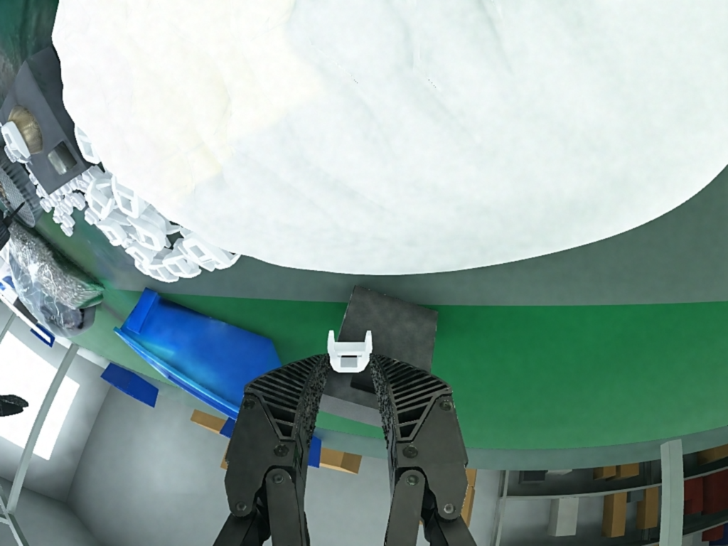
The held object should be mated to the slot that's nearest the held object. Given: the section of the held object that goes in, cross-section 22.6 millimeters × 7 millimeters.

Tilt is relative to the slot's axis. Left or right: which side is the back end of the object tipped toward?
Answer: Left
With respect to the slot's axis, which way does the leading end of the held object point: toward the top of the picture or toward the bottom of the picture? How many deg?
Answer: Down, 14°
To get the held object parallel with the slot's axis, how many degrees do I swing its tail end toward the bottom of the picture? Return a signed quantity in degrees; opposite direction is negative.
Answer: +14
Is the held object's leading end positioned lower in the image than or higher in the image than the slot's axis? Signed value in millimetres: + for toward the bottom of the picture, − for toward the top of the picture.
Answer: -8.9
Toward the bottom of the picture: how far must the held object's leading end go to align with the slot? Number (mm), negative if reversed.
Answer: +8.9
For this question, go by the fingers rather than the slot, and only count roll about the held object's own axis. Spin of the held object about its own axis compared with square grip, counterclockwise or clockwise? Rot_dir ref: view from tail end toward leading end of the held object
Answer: Counterclockwise
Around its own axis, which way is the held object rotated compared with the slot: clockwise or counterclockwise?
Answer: Counterclockwise
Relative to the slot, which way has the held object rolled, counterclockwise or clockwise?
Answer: Counterclockwise
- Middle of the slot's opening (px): (372, 385)
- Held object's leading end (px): (348, 367)
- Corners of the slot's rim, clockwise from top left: (353, 371), (395, 383), (392, 398), (349, 386)
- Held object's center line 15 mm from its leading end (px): (349, 352)
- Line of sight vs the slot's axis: 21°
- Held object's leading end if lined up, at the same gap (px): (373, 384)
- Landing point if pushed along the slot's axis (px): (347, 368)
